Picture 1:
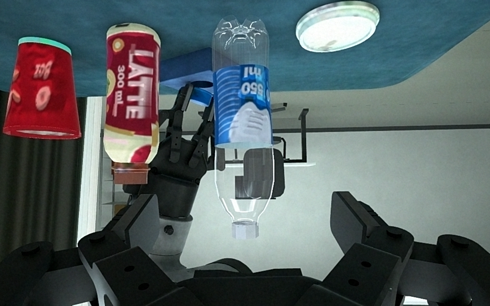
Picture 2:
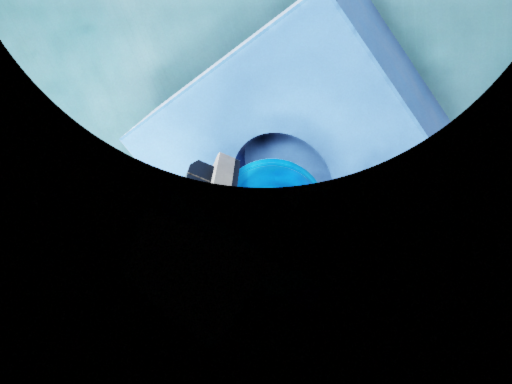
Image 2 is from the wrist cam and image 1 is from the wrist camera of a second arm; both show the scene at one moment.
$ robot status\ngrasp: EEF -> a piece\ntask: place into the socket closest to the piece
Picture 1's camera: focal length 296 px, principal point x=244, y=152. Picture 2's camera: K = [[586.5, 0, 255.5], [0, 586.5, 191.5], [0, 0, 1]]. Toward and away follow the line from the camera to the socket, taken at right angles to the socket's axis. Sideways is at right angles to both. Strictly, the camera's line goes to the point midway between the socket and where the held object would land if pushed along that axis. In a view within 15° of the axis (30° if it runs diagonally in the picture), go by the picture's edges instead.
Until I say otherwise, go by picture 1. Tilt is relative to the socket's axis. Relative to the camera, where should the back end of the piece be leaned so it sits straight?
Toward the camera
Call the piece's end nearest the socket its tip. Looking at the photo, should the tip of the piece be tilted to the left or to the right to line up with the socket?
To the left.
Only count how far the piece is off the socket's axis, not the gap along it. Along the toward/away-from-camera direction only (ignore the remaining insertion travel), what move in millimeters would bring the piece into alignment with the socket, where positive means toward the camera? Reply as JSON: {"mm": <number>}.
{"mm": -2.9}
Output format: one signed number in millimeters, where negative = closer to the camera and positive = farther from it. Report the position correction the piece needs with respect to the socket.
2.9
